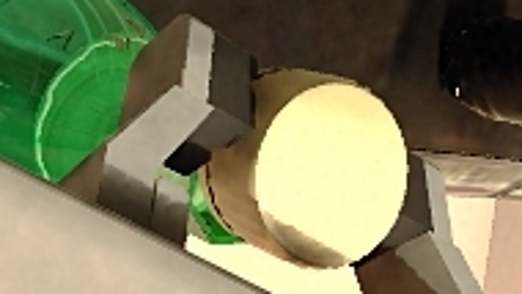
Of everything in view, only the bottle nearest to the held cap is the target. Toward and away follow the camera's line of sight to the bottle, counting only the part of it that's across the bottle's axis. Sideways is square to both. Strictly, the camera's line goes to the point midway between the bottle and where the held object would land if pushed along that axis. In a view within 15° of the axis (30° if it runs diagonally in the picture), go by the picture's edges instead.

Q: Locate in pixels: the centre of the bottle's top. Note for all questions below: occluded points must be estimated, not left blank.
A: (242, 176)

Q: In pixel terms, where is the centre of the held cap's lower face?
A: (276, 155)

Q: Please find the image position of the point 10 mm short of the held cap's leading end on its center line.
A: (306, 164)

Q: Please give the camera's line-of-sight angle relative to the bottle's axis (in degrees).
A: 42

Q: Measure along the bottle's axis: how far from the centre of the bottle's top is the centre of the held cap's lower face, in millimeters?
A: 6.1 mm

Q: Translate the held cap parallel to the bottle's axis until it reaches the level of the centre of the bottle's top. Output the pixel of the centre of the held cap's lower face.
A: (254, 147)

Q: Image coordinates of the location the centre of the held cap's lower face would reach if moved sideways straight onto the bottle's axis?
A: (264, 185)

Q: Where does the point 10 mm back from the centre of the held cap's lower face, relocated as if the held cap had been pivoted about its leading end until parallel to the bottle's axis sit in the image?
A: (316, 169)

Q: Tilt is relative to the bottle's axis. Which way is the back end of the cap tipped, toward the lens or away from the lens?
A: Toward the lens

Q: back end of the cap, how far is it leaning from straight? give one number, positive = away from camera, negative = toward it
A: -13°

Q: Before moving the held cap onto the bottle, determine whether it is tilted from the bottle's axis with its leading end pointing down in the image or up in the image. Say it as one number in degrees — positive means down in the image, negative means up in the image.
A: 1

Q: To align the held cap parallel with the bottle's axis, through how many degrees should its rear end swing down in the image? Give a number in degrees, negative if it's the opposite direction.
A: 1
